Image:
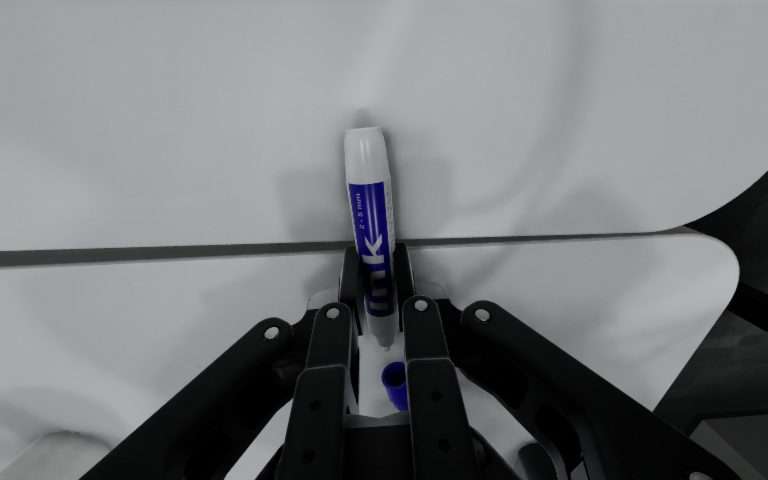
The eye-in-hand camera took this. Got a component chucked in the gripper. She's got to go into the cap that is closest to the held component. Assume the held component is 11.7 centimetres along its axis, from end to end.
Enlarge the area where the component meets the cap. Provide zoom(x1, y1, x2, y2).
zoom(320, 300, 460, 440)
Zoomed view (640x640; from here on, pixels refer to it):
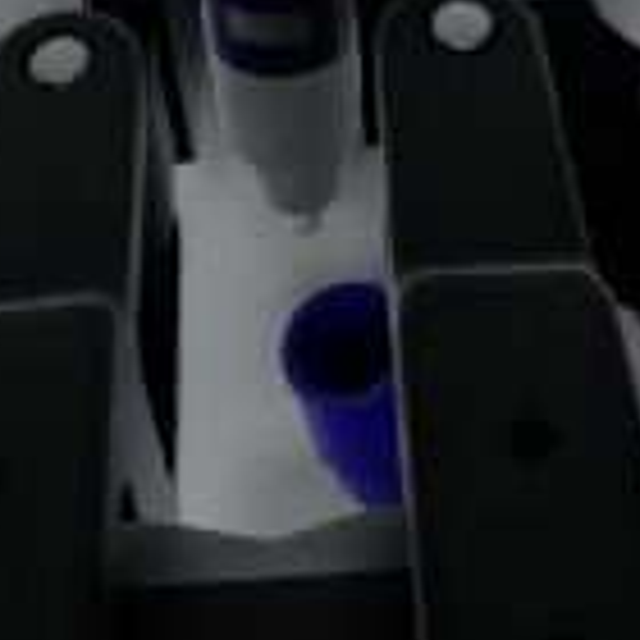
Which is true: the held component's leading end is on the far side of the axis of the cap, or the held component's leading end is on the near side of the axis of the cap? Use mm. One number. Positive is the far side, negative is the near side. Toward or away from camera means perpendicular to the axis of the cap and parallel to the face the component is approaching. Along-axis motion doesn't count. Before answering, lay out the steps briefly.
Leading end at [305, 223], cap at [346, 341]
Gap along the axis ≈ 23.7 mm
Pushed straight in, it lands at [346, 343]
Its miss has a component of 1.7 px to the near side
Scale that way ≈ 6.63 px/mm
Offset = 1.7 / 6.63 = 0.3 mm
Answer: -0.3
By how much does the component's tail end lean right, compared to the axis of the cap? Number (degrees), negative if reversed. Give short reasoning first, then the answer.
Leading end at [305, 223]
30 mm back along its center line: [286, 39]
If it were straight, that would be at [245, 43]
The difference has a component of 39.9 px right
At about 8.78 px/mm, that's 39.9 / 8.78 = 4.5 mm
Its tail end leans asin(4.5 / 30) = 9° that way, so its leading end points left
Answer: 9
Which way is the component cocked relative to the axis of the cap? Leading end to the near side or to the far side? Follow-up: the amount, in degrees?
3° to the far side
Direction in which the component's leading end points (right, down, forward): [0.08, 0.89, 0.45]
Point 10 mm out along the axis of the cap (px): [330, 292]
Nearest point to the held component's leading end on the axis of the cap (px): [306, 221]
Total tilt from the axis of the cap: 9°
